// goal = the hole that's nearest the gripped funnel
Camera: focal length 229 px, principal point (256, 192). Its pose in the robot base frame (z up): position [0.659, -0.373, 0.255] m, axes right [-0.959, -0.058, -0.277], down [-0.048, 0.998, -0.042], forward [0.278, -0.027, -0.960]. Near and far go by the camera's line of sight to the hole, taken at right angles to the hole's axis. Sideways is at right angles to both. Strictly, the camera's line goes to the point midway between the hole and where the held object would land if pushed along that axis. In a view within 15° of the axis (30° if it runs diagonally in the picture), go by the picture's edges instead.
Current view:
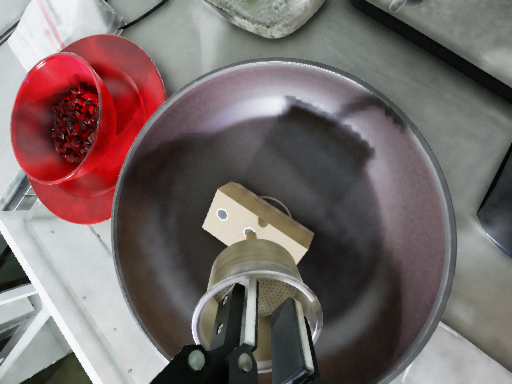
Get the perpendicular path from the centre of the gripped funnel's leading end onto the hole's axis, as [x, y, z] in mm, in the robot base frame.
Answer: [5.9, 3.0, -2.0]
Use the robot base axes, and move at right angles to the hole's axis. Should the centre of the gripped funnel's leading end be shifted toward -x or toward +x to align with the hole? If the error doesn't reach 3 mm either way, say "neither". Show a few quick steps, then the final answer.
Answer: Move to the right ≈ -2.4 mm, along [-0.78, 0.62, -0.13]
Move away from the viewer ≈ 6.5 mm, along [0.62, 0.70, -0.36]
x: -2.4 × -0.78 + 6.5 × 0.62 = 5.9 mm
Answer: +x
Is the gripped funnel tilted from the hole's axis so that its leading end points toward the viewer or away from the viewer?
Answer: away
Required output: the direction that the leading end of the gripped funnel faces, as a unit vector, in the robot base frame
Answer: [0.33, -0.34, -0.88]
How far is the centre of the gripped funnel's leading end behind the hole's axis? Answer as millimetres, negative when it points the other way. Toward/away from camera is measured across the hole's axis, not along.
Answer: -6.5
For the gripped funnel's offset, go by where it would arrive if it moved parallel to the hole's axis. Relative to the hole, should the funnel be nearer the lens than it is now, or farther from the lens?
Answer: Farther
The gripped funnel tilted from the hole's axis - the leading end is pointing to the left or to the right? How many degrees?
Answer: 20° left
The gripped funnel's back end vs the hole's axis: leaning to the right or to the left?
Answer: right
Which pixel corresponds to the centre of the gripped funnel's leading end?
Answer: (251, 235)
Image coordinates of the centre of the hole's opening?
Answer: (249, 233)
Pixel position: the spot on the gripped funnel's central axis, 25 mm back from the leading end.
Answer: (252, 250)
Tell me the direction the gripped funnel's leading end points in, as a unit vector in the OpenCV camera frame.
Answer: [-0.06, -0.31, 0.95]
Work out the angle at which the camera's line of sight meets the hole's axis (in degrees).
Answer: 39
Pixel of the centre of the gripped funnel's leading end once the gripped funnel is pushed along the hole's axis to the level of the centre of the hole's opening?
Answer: (255, 231)
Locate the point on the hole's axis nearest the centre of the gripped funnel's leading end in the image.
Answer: (245, 238)
